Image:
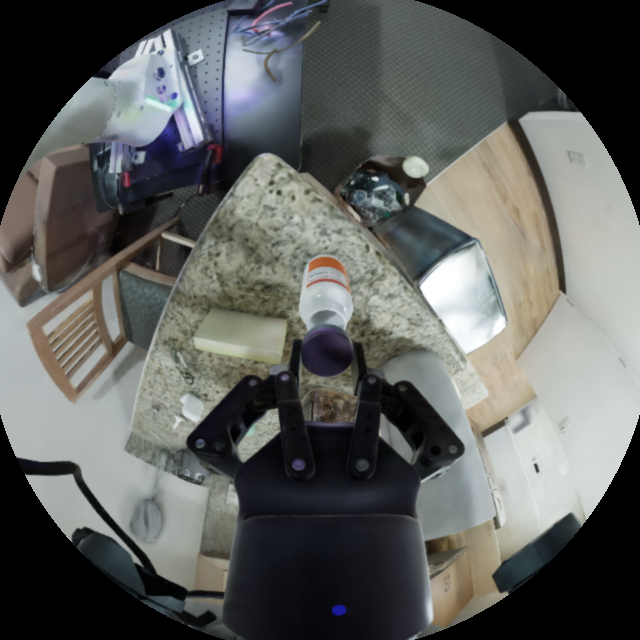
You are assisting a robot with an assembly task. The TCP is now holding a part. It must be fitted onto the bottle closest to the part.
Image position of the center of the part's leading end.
x=326, y=347
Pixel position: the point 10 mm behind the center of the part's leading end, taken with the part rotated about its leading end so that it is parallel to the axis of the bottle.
x=326, y=356
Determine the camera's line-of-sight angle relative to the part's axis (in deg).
28
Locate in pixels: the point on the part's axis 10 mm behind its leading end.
x=327, y=353
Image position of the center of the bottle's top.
x=326, y=325
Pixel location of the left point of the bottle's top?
x=306, y=325
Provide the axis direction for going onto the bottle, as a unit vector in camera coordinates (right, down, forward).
[0.01, -0.60, 0.80]
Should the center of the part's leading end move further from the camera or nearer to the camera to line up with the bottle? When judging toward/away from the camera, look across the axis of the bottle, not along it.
nearer
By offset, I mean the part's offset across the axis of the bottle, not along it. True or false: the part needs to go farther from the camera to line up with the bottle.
False
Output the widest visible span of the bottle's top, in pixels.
40
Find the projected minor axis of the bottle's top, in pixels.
31
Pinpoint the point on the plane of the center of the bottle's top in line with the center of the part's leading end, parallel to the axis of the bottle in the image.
x=326, y=329
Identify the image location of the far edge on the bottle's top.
x=326, y=340
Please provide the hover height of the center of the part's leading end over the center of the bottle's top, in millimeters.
22.0
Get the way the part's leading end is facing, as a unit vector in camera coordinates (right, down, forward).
[-0.01, -0.37, 0.93]
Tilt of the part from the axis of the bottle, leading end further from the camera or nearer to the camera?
further
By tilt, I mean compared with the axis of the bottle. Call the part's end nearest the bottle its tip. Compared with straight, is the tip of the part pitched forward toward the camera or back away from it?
The tip is pitched back away from the camera.
